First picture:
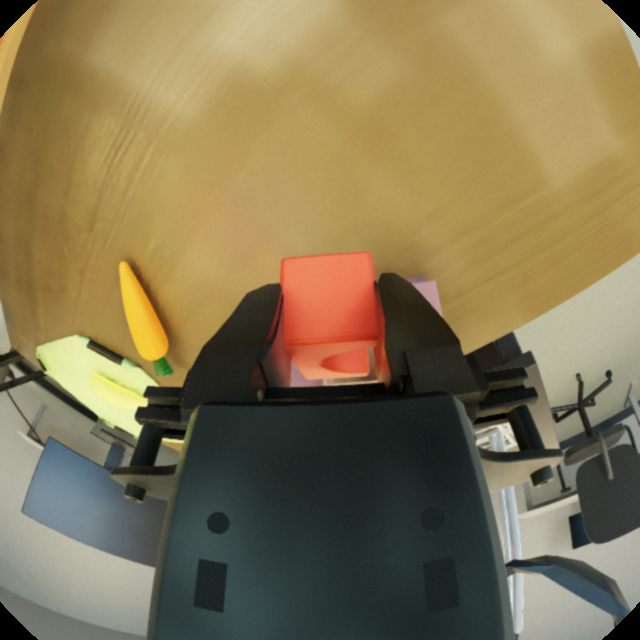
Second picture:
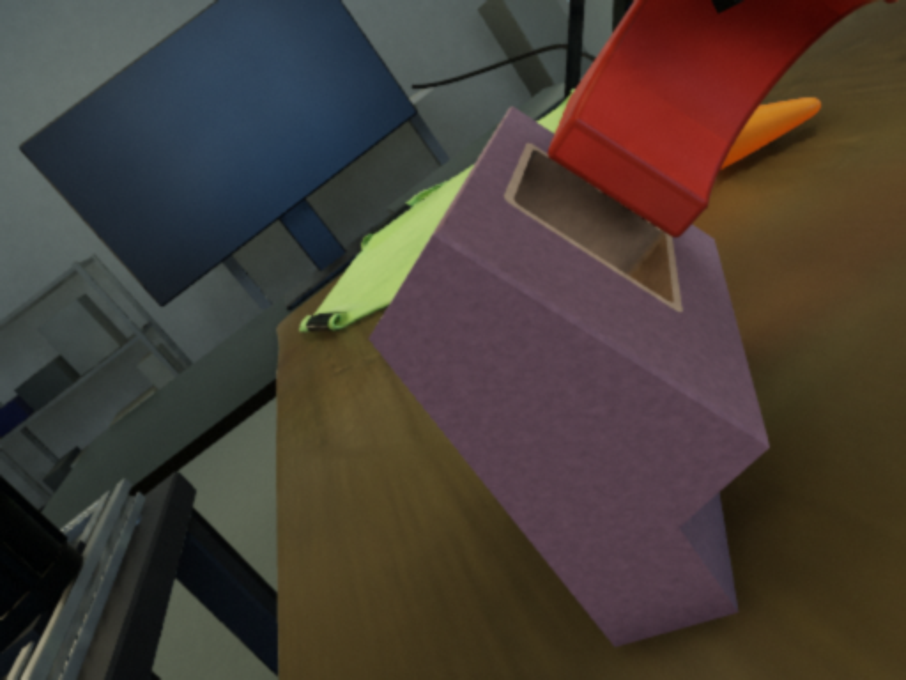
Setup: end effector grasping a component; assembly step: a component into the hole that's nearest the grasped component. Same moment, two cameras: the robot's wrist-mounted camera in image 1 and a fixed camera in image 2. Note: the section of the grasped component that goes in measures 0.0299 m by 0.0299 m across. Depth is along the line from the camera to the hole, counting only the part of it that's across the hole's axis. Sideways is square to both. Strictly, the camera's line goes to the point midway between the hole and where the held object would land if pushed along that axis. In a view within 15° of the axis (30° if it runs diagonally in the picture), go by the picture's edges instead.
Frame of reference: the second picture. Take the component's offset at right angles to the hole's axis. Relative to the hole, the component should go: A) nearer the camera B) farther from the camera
A
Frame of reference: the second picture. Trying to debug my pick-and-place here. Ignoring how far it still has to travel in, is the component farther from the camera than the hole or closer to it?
Farther
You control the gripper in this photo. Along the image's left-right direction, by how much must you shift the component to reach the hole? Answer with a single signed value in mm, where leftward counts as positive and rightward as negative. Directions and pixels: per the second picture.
-2.9 mm
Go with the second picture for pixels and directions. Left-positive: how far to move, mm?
-2.9 mm
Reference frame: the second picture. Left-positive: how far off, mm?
2.9 mm
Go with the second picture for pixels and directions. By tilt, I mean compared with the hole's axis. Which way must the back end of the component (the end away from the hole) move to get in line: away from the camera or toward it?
Away from the camera
